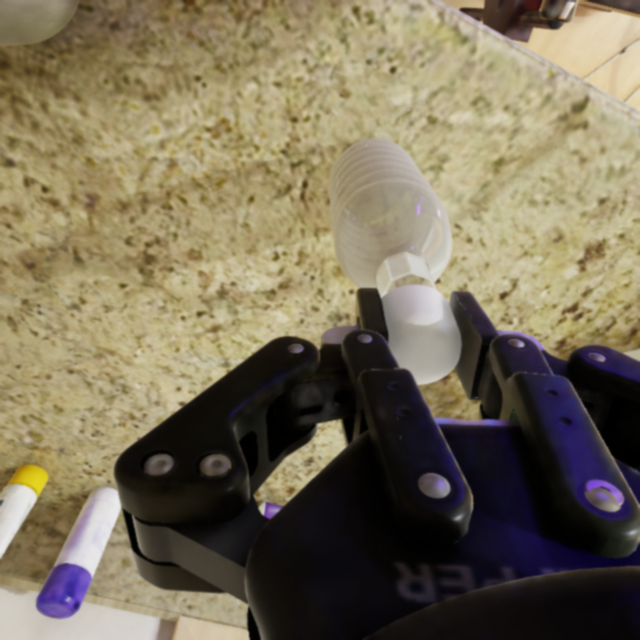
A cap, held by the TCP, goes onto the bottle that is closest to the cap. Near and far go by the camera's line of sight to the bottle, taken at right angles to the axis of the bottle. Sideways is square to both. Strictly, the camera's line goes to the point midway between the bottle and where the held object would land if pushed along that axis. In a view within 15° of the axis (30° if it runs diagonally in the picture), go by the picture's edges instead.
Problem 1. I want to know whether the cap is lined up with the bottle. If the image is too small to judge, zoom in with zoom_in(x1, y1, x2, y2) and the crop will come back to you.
zoom_in(320, 200, 520, 400)
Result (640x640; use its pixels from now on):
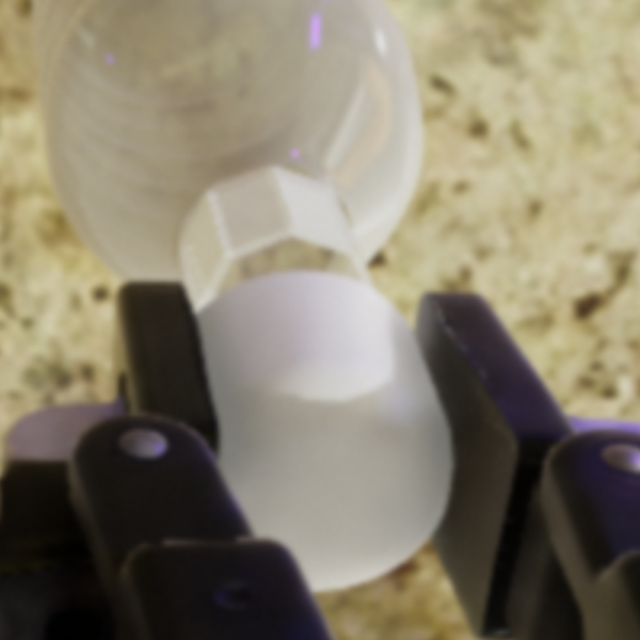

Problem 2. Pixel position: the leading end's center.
[291, 382]

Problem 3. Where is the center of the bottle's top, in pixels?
[287, 310]

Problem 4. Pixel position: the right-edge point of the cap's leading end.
[418, 344]

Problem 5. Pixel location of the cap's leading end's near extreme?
[257, 274]

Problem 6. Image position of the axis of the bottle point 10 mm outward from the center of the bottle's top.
[300, 350]

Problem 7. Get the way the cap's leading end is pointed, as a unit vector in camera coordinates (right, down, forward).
[0.02, -0.52, 0.85]

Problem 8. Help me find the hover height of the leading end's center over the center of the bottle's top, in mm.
22 mm

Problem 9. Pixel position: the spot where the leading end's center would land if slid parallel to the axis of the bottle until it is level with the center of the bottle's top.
[262, 287]

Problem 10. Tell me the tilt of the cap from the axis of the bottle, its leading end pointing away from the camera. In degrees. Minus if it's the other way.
1

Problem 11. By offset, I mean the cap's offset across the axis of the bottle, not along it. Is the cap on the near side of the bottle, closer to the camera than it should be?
Yes

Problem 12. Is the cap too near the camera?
Yes
